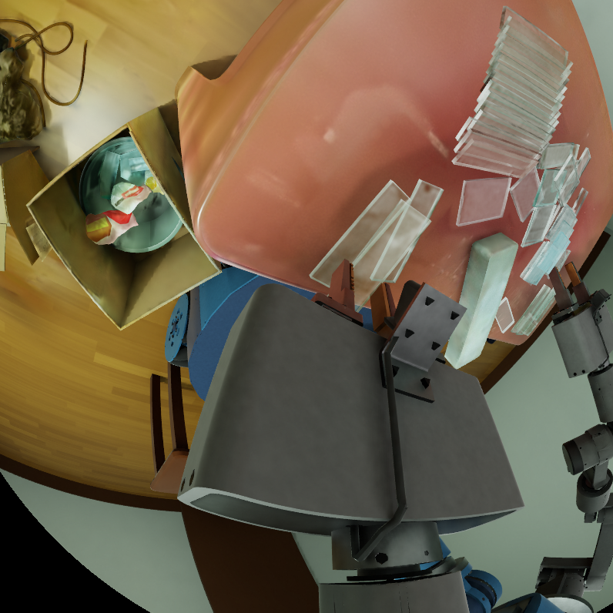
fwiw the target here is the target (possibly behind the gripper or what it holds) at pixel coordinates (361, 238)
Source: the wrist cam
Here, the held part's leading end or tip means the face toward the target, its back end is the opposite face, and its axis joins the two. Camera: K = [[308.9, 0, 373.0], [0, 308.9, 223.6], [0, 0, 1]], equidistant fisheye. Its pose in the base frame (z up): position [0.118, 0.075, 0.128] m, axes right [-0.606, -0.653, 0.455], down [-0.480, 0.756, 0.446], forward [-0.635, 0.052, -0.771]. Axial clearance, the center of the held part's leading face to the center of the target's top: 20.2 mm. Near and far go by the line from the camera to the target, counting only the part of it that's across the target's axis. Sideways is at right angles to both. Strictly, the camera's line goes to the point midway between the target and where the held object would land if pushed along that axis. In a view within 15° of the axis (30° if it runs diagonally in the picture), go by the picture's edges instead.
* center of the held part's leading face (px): x=374, y=262
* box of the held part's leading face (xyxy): [322, 198, 429, 316]
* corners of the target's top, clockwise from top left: x=393, y=180, x=412, y=200, x=334, y=290, x=310, y=277
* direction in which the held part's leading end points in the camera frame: [-0.16, -0.33, 0.93]
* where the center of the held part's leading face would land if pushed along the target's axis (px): x=362, y=247
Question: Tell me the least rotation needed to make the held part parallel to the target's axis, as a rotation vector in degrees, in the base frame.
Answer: [5, -20, 0]
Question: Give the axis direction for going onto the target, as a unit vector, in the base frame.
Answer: [0.00, 0.00, -1.00]
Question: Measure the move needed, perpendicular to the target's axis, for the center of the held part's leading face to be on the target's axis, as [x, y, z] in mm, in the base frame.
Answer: [6.0, -5.3, 0.0]
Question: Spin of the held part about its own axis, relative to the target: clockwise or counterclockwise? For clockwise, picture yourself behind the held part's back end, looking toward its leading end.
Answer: counterclockwise
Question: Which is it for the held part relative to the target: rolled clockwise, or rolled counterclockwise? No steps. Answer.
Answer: counterclockwise
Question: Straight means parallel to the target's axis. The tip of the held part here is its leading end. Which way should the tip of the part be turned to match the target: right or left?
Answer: Left
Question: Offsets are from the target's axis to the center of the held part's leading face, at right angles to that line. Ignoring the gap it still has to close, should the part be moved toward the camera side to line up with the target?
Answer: Yes
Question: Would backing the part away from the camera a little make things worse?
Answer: Yes
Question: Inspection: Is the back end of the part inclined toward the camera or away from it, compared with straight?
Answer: The back end is inclined 18° toward the camera.
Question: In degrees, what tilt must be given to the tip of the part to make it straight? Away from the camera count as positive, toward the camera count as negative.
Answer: -18°
